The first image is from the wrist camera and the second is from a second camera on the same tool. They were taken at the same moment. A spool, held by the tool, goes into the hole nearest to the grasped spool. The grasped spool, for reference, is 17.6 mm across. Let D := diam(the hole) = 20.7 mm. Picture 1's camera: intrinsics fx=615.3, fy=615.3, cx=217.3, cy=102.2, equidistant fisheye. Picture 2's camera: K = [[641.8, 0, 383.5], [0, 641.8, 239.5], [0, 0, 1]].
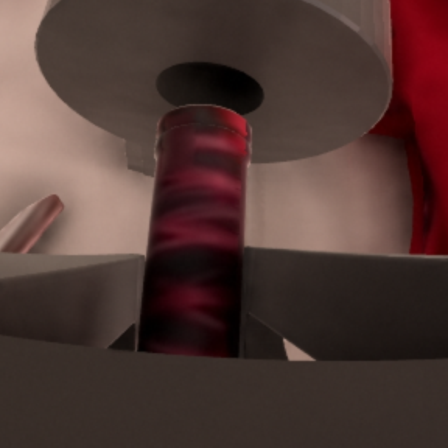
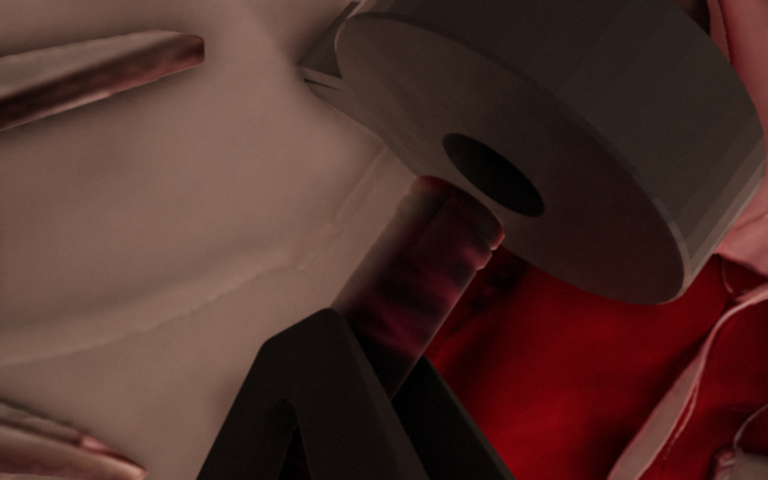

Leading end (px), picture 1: [204, 125]
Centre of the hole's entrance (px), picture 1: [209, 91]
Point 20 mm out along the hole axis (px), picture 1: [194, 190]
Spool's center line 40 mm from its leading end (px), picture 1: [189, 340]
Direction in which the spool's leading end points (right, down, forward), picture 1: [0.06, -0.86, 0.51]
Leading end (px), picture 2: [462, 203]
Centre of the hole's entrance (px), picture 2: [492, 176]
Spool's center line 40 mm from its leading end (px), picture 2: [322, 407]
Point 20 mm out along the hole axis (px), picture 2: [416, 269]
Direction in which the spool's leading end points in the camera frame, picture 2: [0.57, -0.81, 0.14]
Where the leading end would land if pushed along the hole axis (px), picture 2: [485, 174]
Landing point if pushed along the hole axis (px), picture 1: [209, 95]
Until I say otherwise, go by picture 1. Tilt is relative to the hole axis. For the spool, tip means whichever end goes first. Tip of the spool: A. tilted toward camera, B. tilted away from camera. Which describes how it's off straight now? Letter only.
B
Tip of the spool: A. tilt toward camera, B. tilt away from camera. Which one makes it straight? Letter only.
A
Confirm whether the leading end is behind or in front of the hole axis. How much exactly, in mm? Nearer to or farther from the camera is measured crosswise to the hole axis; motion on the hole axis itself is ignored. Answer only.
Behind, 1.6 mm
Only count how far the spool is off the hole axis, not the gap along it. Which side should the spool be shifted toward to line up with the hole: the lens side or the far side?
the lens side
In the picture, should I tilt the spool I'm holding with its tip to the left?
No
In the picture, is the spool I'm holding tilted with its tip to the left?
Yes
